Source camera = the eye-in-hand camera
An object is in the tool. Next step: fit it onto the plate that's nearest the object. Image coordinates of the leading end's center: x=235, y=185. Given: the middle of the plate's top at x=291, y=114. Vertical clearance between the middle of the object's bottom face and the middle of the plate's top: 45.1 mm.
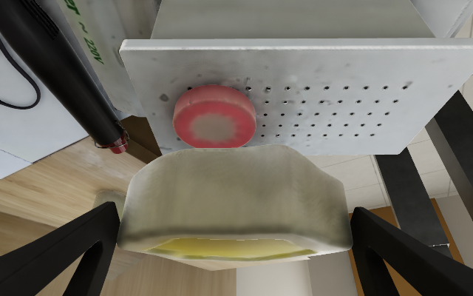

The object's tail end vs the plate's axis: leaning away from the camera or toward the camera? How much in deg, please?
away, 6°
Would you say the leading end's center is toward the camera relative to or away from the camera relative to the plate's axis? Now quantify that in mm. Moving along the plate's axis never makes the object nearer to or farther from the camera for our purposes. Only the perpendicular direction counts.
toward, 5 mm
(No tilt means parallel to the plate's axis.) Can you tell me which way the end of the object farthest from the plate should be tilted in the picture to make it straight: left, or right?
Right
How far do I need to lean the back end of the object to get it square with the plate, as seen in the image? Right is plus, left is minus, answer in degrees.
2°
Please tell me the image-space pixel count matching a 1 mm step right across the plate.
1.8
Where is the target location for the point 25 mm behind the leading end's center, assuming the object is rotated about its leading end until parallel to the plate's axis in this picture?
x=235, y=239
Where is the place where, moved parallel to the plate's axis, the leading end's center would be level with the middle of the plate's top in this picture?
x=235, y=113
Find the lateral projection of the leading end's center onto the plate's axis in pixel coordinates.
x=302, y=186
